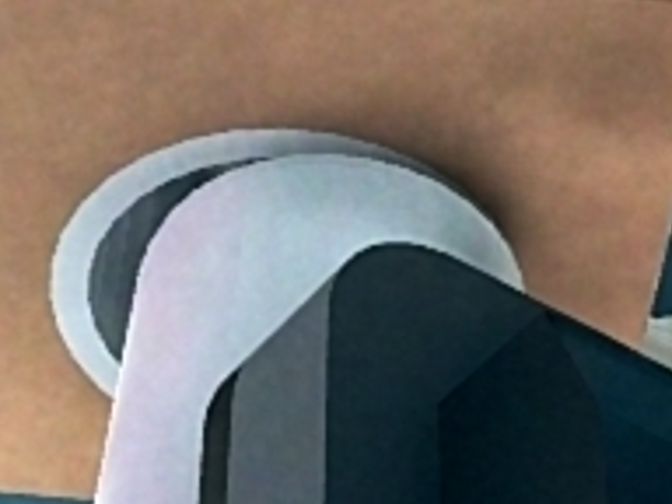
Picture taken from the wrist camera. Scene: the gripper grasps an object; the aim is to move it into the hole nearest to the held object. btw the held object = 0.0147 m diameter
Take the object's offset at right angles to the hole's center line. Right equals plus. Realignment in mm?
-2 mm
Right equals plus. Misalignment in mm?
2 mm
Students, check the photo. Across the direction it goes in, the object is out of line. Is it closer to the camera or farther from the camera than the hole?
Closer
